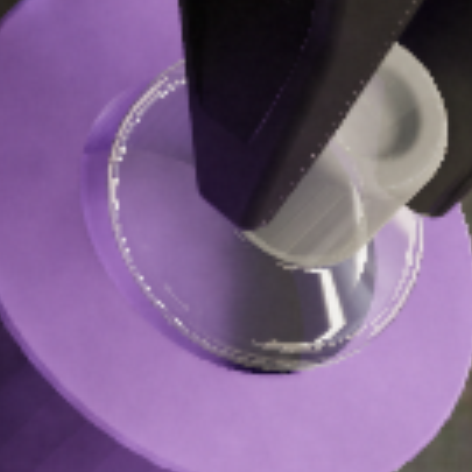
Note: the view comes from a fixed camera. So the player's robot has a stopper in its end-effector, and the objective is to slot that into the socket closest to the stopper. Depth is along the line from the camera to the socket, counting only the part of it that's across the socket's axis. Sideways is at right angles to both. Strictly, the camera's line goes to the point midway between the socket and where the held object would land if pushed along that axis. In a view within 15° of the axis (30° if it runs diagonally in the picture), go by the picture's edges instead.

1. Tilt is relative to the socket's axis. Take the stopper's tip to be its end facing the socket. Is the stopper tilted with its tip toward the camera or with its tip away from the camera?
It's tilted 9° with its tip away from the camera.
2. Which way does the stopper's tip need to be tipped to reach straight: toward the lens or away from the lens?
Toward the lens, by 9°.
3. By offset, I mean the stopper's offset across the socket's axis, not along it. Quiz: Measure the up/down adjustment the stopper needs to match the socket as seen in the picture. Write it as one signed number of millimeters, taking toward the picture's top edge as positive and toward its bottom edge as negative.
+2 mm
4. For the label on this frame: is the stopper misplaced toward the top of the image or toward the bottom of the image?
Bottom
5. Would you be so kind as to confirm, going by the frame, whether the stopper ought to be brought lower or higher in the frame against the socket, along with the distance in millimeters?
Higher, 2 mm
